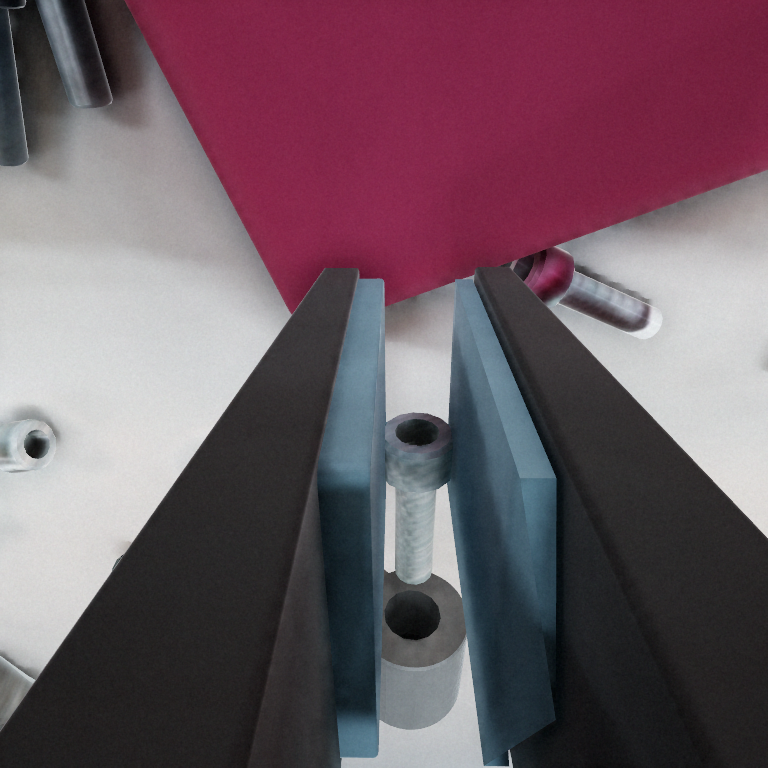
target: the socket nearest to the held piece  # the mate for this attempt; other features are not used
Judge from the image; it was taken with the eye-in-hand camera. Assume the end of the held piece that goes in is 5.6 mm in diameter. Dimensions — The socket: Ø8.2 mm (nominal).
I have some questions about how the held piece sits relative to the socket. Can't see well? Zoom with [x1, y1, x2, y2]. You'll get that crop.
[200, 410, 510, 720]
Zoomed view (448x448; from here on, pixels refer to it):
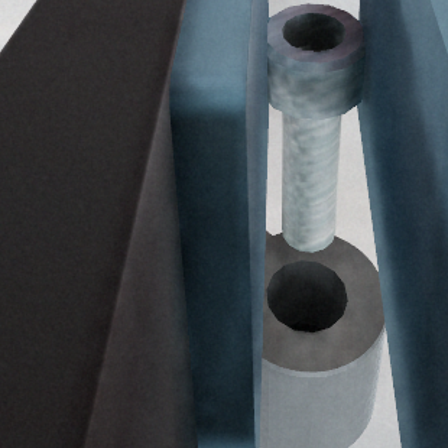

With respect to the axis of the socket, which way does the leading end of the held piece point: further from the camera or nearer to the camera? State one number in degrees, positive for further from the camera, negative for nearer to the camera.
0.0

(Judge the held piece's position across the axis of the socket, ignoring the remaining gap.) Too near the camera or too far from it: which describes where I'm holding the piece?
Too far from it.

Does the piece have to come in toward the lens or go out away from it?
in

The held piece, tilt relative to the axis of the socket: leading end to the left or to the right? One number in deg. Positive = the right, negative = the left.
+1.2
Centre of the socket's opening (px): (306, 295)
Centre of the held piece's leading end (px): (308, 233)
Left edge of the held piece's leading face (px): (281, 231)
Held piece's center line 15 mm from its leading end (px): (311, 125)
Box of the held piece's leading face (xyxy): [282, 211, 335, 255]
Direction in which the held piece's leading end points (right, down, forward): [0.01, 0.85, 0.53]
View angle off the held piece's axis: 39.3 degrees
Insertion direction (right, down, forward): [-0.01, 0.85, 0.53]
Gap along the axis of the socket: 3 mm
